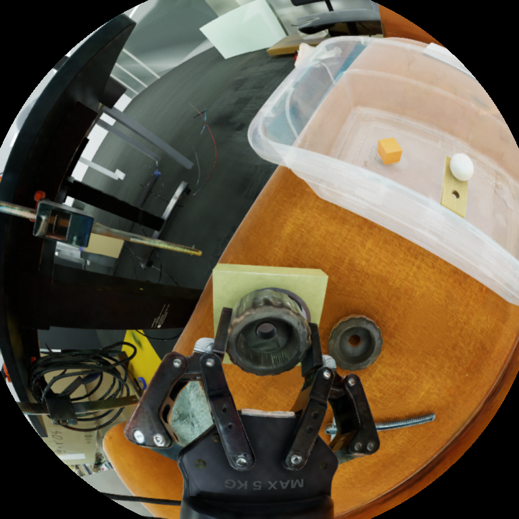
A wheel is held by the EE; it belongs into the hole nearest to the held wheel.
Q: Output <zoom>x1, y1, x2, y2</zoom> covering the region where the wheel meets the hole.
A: <zoom>190, 250, 330, 390</zoom>
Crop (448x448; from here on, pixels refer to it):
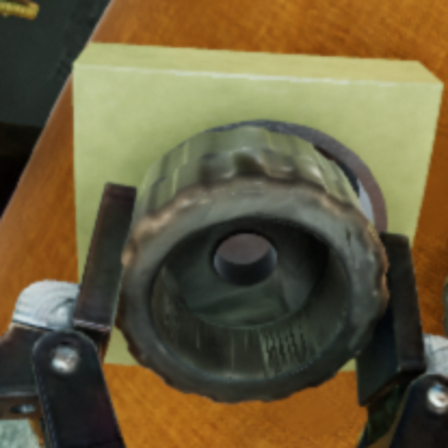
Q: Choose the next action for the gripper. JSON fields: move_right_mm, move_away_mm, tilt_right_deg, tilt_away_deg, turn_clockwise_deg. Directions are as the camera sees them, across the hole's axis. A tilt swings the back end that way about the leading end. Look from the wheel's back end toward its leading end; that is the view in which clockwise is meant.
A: {"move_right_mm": 3.9, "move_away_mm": 8.8, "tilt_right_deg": -1, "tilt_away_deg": 4, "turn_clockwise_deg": 0}
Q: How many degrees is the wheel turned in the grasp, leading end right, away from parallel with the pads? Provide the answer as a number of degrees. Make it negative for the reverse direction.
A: +1
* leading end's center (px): (242, 239)
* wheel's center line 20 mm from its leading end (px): (248, 280)
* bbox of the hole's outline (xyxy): [140, 134, 373, 330]
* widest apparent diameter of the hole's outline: 234 px
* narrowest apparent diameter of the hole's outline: 194 px
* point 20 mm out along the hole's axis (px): (263, 284)
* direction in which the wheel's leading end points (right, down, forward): [-0.03, -0.16, 0.99]
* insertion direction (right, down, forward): [-0.01, -0.22, 0.97]
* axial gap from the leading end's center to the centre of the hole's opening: 1.16 cm
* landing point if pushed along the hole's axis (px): (240, 216)
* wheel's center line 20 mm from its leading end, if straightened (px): (246, 285)
